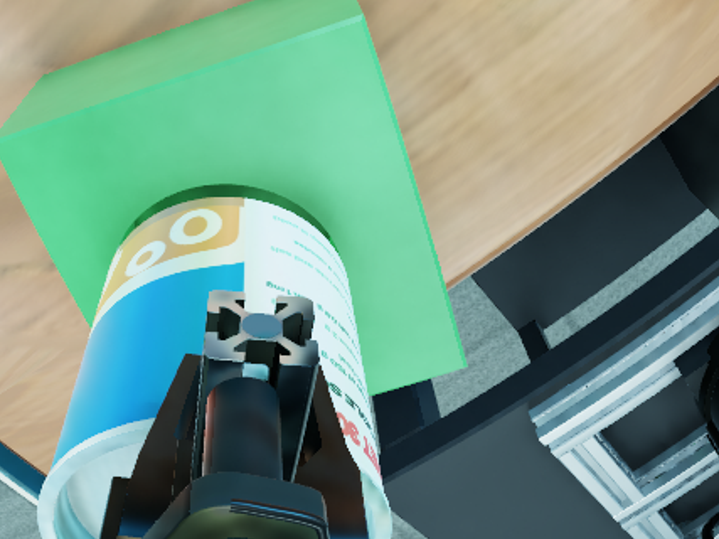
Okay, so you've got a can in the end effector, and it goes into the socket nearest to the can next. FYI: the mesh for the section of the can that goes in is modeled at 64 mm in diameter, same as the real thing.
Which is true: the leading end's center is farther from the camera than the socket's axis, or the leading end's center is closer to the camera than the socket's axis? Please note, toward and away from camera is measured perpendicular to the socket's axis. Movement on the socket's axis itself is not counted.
closer

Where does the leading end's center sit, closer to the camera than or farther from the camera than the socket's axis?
closer

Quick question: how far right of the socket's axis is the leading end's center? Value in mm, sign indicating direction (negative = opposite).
0.2

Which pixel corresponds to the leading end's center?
[227, 302]

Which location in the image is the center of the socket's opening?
[227, 286]

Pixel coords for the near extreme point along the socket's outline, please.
[235, 184]

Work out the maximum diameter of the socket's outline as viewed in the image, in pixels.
231

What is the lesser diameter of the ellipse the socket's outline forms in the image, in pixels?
187

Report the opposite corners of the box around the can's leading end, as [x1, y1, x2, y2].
[107, 196, 349, 391]

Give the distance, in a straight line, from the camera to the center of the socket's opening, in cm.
22.0 cm

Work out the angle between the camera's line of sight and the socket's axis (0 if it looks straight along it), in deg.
35

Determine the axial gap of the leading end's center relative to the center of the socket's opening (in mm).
13.4

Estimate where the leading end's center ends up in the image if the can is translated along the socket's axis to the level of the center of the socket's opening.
[229, 274]
